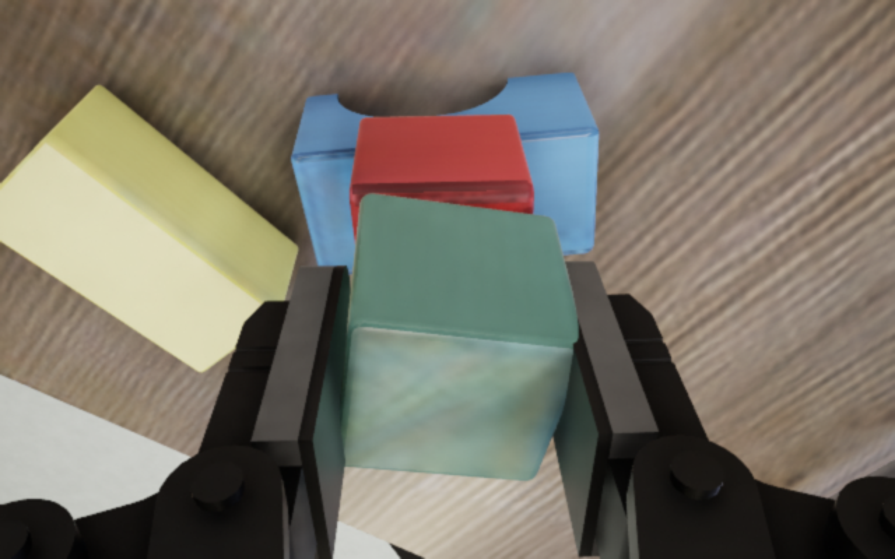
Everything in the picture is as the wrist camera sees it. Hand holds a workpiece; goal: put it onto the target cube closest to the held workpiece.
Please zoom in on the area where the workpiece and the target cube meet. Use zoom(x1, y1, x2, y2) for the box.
zoom(340, 90, 710, 460)
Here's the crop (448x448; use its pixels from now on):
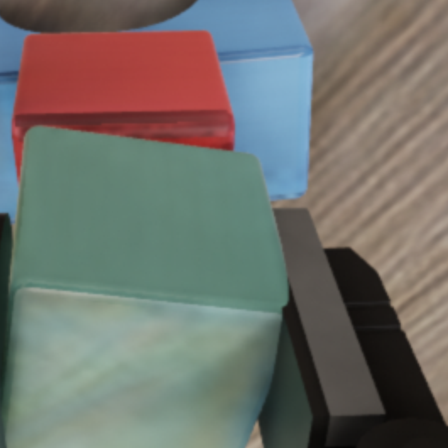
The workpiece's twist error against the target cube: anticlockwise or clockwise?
The twist error is clockwise.
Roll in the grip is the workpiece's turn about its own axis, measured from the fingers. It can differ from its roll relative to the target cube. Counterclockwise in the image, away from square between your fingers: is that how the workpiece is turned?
No
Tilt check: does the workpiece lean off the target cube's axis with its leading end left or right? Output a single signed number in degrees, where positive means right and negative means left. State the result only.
0
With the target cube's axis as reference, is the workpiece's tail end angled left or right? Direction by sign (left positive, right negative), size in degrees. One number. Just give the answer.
0
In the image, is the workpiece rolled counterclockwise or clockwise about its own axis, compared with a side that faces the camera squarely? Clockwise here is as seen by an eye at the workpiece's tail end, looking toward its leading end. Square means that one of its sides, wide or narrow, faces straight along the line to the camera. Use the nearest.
Clockwise
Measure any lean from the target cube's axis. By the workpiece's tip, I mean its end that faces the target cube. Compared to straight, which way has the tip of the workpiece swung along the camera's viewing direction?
Toward the camera
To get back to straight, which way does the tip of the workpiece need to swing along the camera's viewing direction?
Away from the camera
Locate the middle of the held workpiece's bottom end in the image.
(127, 224)
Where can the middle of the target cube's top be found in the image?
(126, 217)
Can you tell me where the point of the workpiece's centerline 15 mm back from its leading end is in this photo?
(131, 302)
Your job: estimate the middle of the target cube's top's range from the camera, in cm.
12.0 cm
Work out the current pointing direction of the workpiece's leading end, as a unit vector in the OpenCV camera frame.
[-0.03, -0.64, 0.77]
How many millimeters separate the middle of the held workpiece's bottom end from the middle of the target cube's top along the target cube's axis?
1.3 mm
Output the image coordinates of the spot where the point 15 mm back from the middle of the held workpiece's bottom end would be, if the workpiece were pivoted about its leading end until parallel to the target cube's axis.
(130, 296)
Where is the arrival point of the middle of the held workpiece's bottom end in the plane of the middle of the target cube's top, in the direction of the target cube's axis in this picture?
(127, 219)
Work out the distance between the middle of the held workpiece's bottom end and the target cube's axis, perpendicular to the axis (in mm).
0.3 mm
